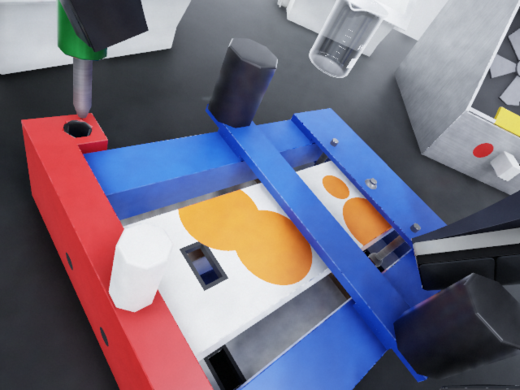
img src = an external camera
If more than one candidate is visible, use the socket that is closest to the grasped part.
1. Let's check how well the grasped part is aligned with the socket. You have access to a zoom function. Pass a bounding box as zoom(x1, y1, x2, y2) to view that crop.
zoom(20, 30, 140, 150)
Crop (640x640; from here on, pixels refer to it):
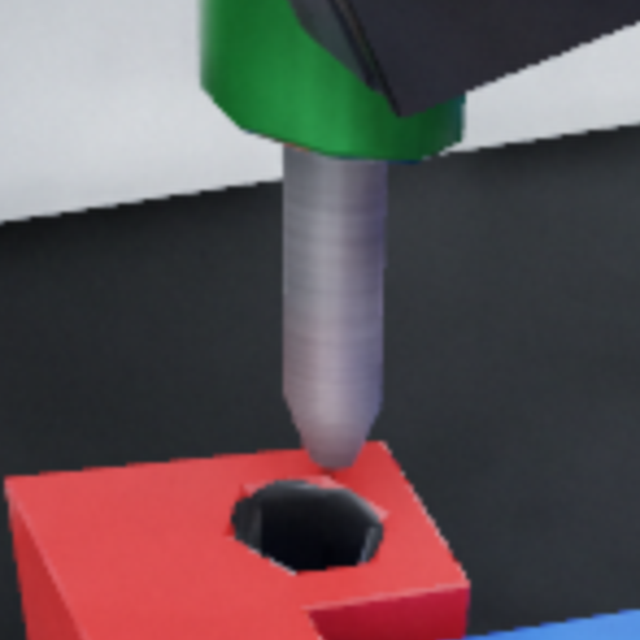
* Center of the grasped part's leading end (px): [332, 462]
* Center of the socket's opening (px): [310, 524]
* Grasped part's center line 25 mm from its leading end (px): [335, 110]
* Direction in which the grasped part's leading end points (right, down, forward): [-0.29, 0.79, 0.54]
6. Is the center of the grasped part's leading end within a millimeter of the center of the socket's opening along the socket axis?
Yes
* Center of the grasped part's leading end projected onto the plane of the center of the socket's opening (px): [332, 470]
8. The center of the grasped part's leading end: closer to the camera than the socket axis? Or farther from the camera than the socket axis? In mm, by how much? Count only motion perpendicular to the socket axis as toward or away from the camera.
Farther, 6.0 mm
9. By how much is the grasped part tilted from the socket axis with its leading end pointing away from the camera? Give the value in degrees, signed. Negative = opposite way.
-14
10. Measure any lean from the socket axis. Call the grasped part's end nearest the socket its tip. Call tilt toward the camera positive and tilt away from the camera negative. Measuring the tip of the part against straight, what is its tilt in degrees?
+14°
